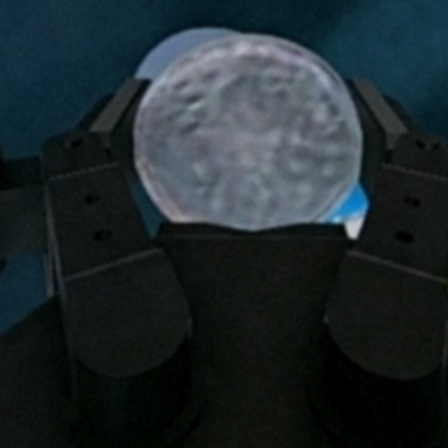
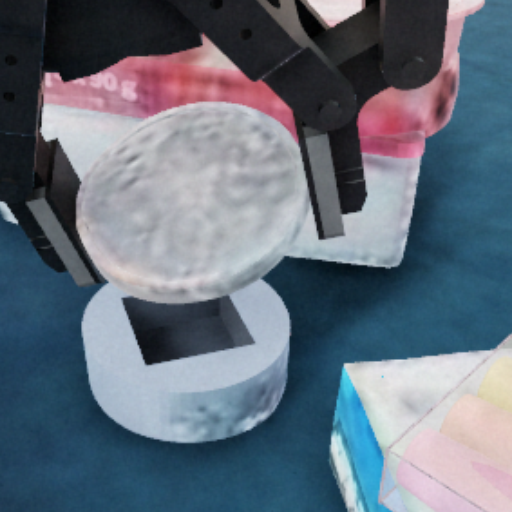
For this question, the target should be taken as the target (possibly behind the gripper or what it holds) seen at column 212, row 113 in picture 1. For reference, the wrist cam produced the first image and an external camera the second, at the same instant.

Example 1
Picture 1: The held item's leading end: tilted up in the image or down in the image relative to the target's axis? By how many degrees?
20° up
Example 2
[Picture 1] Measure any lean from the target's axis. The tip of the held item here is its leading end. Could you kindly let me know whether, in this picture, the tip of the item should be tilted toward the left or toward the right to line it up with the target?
The tip should be tilted toward the left.
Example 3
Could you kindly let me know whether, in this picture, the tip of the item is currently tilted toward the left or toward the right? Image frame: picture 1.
The tip is tilted toward the right.
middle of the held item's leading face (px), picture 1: [246, 136]
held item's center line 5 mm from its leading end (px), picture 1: [247, 148]
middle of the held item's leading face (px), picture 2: [191, 204]
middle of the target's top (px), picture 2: [185, 319]
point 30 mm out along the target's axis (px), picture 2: [182, 230]
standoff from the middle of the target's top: 37.4 mm
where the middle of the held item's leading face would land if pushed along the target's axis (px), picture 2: [194, 317]
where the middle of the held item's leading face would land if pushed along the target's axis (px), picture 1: [220, 111]
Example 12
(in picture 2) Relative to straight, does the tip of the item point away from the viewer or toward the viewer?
away
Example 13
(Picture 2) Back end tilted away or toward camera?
toward
